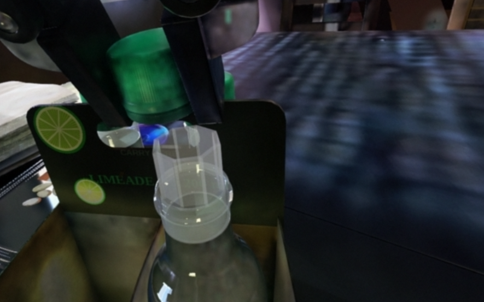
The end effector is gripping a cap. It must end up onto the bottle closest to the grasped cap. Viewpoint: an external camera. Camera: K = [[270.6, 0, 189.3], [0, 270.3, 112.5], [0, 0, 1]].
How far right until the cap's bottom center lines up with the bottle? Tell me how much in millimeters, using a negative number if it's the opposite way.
4.4
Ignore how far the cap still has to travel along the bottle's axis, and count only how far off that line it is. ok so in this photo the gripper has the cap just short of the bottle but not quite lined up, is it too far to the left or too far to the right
too far to the left
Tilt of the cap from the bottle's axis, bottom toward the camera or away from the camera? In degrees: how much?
away, 7 deg
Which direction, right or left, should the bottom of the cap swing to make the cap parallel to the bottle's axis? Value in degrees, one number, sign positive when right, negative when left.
-4
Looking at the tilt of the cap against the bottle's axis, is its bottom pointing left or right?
right
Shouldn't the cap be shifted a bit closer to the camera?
Yes
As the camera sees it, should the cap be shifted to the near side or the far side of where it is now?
the near side
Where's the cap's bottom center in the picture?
(165, 101)
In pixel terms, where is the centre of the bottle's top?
(185, 141)
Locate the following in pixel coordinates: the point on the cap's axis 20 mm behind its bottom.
(149, 42)
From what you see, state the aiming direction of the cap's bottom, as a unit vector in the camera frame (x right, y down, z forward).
[0.18, 0.83, 0.54]
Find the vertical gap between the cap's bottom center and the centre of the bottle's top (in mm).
8.7 mm
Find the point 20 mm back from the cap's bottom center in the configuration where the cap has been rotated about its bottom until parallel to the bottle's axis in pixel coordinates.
(154, 39)
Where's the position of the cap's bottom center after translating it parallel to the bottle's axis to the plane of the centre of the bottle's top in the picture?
(169, 125)
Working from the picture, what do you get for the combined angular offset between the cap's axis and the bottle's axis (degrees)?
9 deg
